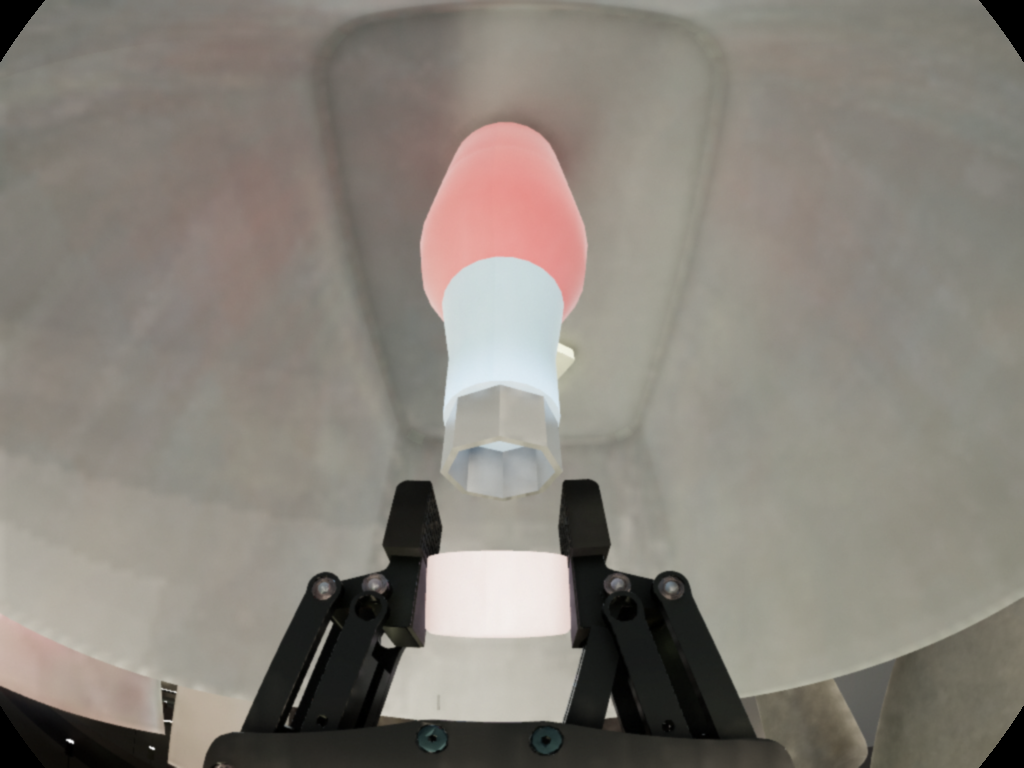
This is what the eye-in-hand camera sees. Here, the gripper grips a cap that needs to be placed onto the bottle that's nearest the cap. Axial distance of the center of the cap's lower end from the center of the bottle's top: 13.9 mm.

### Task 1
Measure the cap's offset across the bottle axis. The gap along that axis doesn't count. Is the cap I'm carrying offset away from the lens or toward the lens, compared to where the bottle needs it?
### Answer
It's offset away from the lens.
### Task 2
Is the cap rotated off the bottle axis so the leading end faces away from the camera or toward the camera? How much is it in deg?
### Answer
12° toward
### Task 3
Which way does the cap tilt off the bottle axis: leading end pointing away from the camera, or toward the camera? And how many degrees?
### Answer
12° toward
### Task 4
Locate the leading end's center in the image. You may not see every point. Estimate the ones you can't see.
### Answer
(497, 561)
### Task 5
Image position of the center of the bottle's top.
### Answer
(501, 472)
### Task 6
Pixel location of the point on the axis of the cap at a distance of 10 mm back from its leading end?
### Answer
(498, 607)
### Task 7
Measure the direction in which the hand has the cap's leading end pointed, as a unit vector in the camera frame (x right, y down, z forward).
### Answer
[-0.01, -0.85, 0.53]
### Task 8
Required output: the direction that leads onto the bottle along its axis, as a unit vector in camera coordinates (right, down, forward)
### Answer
[-0.01, -0.72, 0.69]
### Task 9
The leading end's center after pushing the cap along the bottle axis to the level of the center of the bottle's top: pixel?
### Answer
(498, 505)
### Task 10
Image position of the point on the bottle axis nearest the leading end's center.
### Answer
(501, 535)
